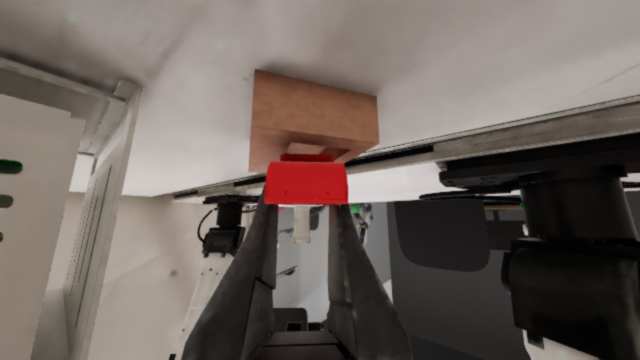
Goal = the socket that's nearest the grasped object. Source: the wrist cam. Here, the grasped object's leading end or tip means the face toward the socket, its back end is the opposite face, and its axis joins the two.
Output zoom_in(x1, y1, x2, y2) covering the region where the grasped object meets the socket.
zoom_in(260, 0, 490, 230)
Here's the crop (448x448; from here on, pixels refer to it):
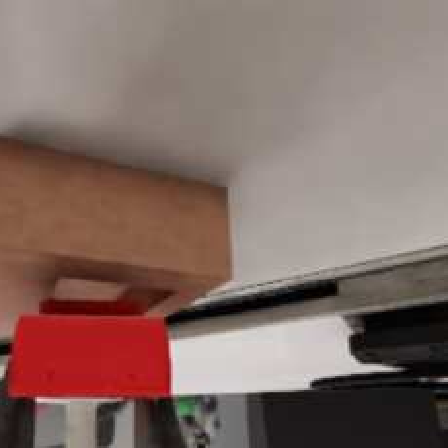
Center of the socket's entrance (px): (91, 314)
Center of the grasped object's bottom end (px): (91, 311)
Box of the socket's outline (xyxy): [29, 277, 178, 336]
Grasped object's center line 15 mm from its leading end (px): (91, 365)
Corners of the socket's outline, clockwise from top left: (61, 277), (178, 291), (109, 336), (29, 330)
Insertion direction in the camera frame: [0.00, -0.98, 0.18]
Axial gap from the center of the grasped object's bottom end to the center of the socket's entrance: 7.1 mm
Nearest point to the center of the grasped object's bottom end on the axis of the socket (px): (91, 333)
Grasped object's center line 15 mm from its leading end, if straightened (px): (91, 365)
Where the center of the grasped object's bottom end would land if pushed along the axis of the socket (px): (91, 287)
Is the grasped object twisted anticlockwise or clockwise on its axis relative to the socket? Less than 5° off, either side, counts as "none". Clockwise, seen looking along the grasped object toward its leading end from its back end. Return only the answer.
Anticlockwise
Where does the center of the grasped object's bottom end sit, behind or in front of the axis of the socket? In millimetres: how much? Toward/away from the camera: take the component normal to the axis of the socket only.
Unclear from this view: probably between 36.0 mm in front and 25.0 mm in front. A closer look or another angle would help.
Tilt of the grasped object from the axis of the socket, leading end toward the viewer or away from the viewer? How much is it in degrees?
Toward, 3°
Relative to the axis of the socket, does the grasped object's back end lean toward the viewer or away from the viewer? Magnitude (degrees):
Away, 3°
